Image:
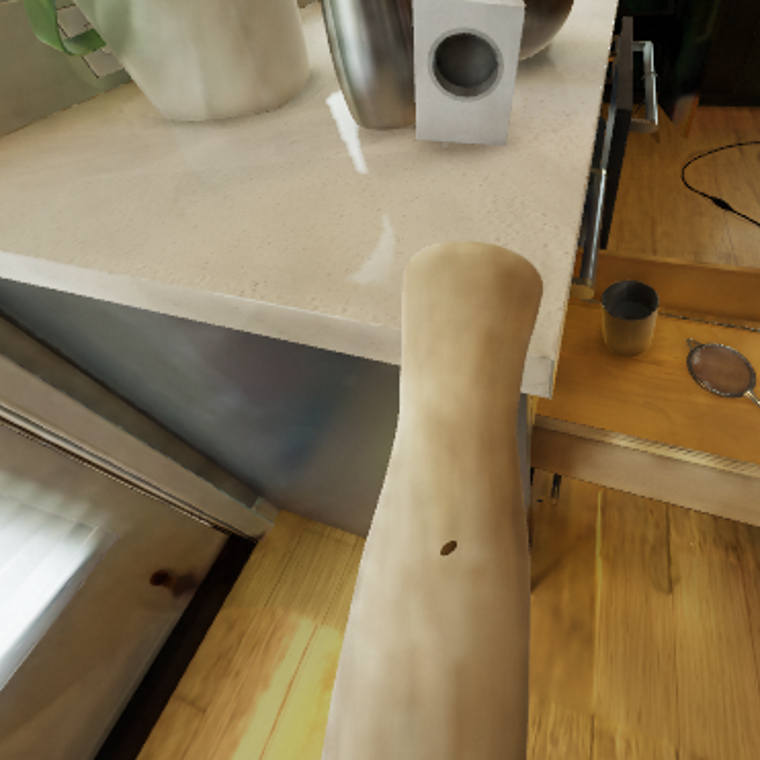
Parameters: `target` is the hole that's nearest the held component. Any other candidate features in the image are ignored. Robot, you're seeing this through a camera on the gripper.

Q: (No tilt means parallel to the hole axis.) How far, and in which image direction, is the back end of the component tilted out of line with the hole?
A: 4° to the left
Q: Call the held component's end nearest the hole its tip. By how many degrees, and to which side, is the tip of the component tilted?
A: 4° to the right
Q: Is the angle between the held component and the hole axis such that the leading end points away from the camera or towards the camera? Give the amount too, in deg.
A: Towards, 16°
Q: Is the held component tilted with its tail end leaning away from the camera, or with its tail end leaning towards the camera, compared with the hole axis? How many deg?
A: Away, 16°
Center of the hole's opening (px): (465, 66)
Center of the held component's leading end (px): (474, 269)
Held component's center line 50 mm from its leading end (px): (459, 428)
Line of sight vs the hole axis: 17°
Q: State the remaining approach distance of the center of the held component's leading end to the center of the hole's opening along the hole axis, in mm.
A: Unclear at this size: about 190 to 222 mm. A closer look would settle it.
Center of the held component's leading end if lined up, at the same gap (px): (454, 268)
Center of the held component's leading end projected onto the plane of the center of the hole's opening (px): (475, 68)
